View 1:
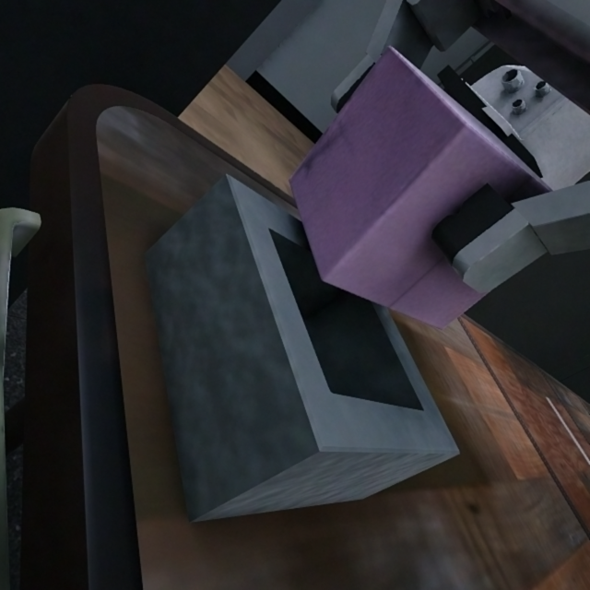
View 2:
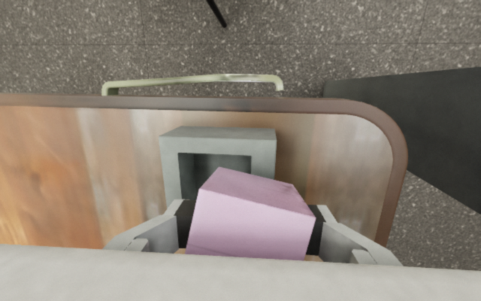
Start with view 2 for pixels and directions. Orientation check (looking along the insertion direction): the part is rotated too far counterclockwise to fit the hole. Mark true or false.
False
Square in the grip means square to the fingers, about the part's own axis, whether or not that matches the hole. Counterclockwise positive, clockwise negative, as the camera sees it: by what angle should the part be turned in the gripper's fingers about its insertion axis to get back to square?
12°
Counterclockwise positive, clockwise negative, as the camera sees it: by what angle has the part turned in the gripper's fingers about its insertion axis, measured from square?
-12°
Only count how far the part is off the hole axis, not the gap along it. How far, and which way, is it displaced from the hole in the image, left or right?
25.5 mm right
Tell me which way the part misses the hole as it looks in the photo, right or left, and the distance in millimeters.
Right, 25.5 millimeters
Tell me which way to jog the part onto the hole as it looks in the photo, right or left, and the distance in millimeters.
Left, 25.5 millimeters
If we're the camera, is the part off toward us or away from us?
away from us
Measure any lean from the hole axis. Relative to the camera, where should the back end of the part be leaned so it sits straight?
Away from the camera
